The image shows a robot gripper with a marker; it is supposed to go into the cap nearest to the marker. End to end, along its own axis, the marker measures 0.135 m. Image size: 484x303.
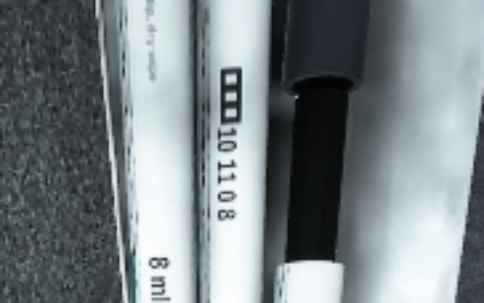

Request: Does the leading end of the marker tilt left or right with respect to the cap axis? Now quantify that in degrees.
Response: left, 2°
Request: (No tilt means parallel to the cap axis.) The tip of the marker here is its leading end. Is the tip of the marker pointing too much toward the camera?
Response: No
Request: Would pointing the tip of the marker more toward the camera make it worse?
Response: No
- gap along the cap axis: 4.2 mm
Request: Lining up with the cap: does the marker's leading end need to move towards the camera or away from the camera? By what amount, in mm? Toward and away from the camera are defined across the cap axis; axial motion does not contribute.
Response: away, 2.5 mm
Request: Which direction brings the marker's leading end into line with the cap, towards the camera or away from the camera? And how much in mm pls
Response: away, 2.5 mm
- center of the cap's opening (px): [322, 84]
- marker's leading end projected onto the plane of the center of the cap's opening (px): [323, 81]
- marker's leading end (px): [321, 101]
